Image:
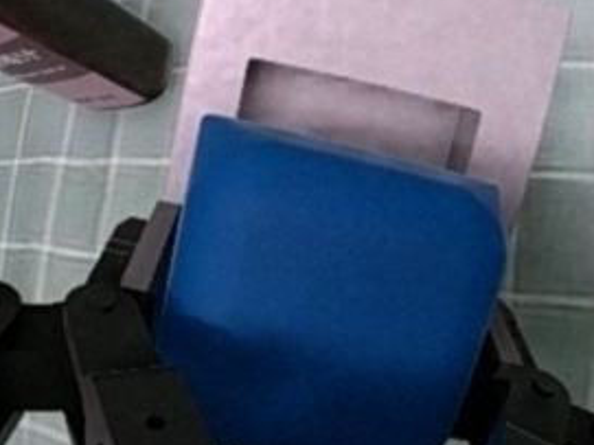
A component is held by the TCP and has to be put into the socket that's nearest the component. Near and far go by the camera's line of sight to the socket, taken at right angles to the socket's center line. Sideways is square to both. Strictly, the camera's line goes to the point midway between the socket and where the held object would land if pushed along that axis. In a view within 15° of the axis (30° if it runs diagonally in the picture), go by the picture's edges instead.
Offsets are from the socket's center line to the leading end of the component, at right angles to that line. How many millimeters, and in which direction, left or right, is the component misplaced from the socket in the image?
15.4 mm, left
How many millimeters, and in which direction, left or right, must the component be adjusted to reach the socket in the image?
15.4 mm, right
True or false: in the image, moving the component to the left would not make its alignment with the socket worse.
False
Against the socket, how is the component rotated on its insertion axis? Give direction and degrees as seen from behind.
Clockwise 2°
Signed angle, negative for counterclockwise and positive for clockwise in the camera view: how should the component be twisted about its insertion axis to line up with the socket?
-2°
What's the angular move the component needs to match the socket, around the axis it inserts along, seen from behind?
2 degrees counterclockwise
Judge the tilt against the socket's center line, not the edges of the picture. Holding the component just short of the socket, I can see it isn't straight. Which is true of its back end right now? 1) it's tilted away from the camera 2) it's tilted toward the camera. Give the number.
2
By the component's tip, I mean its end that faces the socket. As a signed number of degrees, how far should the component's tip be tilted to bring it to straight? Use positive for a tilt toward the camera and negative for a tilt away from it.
+8°
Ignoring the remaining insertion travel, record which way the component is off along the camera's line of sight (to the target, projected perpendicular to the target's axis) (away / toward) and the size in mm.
Away, 5.5 mm
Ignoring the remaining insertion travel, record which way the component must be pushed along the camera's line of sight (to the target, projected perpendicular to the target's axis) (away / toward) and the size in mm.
Toward, 5.5 mm
